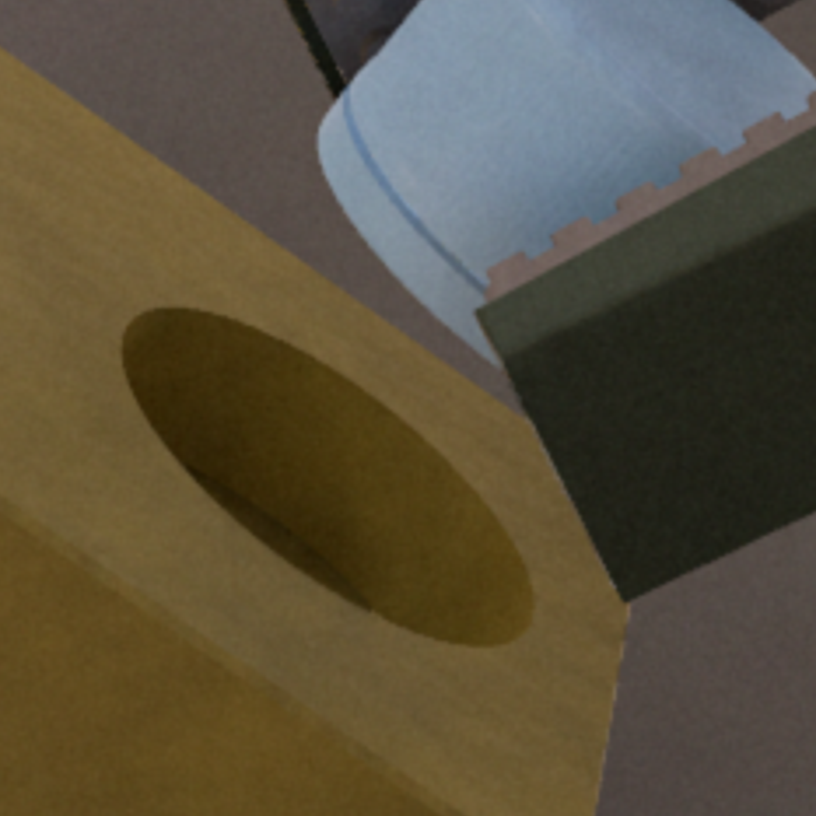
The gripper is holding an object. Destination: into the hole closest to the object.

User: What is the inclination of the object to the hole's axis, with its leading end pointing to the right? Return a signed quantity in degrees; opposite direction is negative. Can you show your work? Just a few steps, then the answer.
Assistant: Leading end at (519, 282)
10 mm back along its center line: (617, 162)
If it were straight, that would be at (614, 160)
The difference has a component of 4.0 px to the right
At about 16.35 px/mm, that's 4.0 / 16.35 = 0.2 mm
Its back end leans asin(0.2 / 10) = 1° that way, so its leading end points to the left
Final answer: -1
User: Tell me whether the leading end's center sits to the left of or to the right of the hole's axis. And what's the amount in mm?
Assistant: 1.9 mm right
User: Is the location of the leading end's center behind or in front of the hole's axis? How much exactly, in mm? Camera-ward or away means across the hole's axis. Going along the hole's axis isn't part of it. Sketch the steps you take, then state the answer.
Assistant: Leading end at (519, 282), hole at (331, 474)
Gap along the axis ≈ 19.6 mm
Pushed straight in, it lands at (338, 514)
Its miss has a component of 26.7 px toward the viewer
Scale that way ≈ 5.78 px/mm
Offset = 26.7 / 5.78 = 4.6 mm
Final answer: 4.6 mm in front
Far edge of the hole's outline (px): (385, 405)
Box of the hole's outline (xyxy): [121, 307, 533, 646]
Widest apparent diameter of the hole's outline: 501 px
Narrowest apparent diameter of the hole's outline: 183 px
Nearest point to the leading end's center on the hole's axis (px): (508, 244)
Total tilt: 1°
